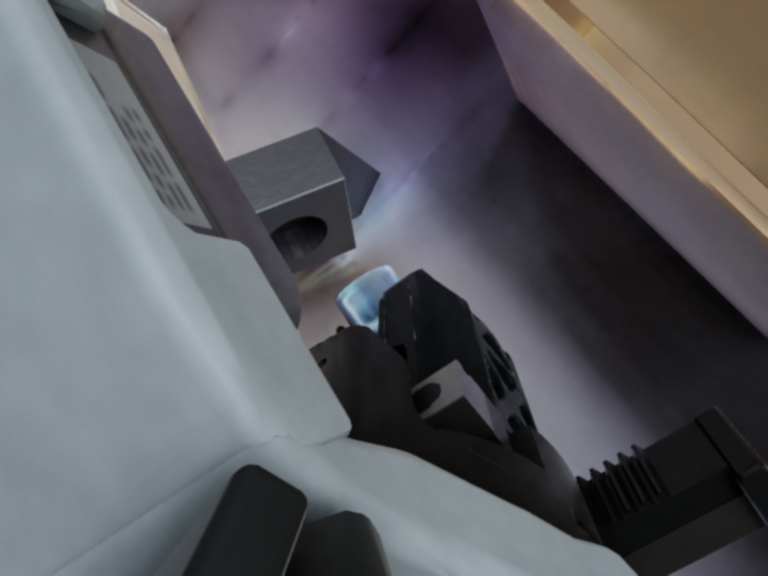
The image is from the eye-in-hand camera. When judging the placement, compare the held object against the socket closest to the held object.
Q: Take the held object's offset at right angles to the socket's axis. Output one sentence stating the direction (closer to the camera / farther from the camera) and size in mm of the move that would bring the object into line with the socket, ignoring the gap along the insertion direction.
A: Move it 5.0 mm farther from the camera.
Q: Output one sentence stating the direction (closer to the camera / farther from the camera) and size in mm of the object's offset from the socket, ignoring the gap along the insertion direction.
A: The object is 5.0 mm closer to the camera.
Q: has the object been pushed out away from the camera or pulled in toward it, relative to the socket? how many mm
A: pulled in toward the camera, 5.0 mm
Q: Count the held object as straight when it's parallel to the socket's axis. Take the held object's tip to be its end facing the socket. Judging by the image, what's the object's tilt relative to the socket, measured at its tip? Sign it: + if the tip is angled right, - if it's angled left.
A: -7.8°
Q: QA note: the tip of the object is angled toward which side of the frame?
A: Left
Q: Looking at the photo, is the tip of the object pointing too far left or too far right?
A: It's pointing too far left.
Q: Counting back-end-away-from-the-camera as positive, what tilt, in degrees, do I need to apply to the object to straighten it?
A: -11.5 degrees
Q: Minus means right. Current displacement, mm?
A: -10.7 mm
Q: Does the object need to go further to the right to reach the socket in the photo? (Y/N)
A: N
